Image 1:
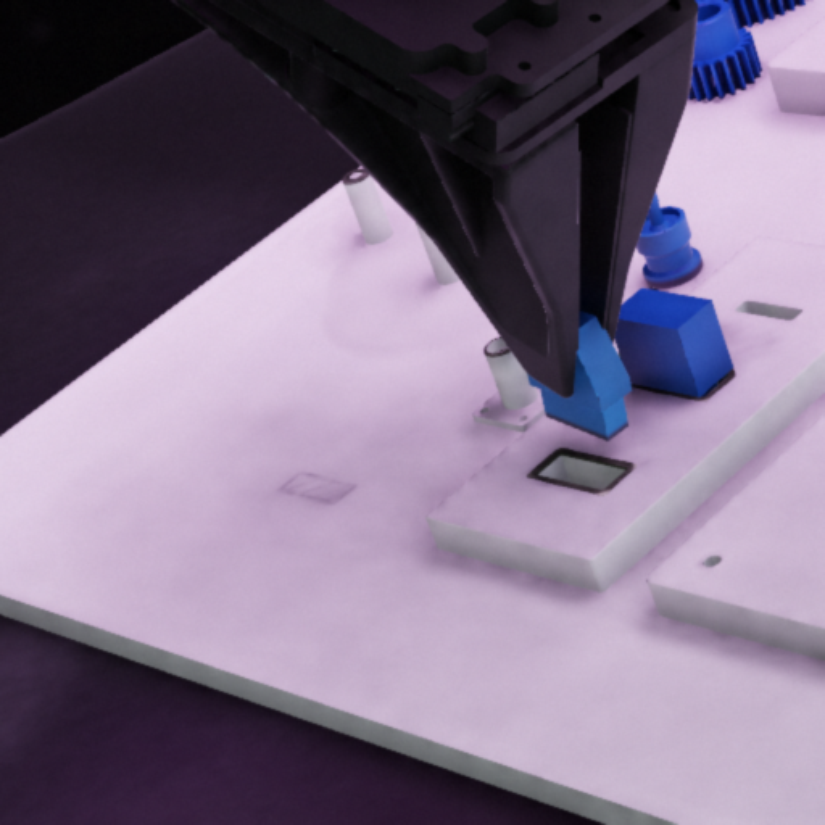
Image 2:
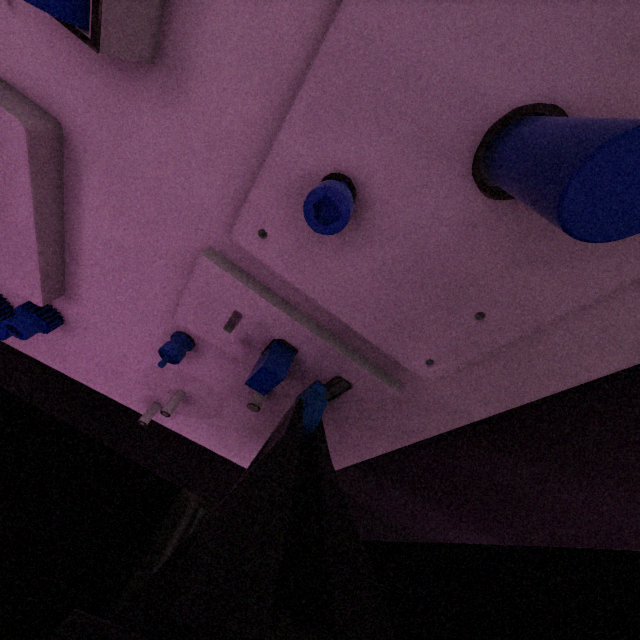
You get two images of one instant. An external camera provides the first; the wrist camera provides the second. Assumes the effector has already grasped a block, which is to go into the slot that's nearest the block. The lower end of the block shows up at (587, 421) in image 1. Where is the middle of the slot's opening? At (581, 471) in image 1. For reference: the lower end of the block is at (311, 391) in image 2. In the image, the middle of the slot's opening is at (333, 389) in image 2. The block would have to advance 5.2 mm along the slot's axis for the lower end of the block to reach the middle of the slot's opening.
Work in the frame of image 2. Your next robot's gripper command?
Tilt the block's rear end 8° farther from the camera, pivoting on its leading end. Shift the block 11 mm right. Then push it straight in.

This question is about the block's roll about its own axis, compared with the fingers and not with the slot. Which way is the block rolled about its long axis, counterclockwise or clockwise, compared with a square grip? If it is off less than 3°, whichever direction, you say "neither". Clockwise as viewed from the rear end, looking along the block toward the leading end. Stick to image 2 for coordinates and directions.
neither
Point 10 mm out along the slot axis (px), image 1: (567, 432)
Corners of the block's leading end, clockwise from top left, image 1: (545, 416), (566, 401), (629, 425), (608, 441)
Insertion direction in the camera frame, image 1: [0.32, 0.82, 0.47]
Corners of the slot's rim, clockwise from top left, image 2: (316, 392), (338, 377), (351, 385), (328, 400)
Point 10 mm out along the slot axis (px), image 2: (329, 404)
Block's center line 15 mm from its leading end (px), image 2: (305, 413)
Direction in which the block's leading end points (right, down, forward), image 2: [0.17, -0.50, 0.85]
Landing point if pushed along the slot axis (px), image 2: (313, 383)
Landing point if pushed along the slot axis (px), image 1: (594, 441)

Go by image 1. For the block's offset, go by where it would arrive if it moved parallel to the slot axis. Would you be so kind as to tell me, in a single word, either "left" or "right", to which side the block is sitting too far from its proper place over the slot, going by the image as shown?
right

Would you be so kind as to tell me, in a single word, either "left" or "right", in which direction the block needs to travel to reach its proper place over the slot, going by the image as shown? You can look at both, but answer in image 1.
left
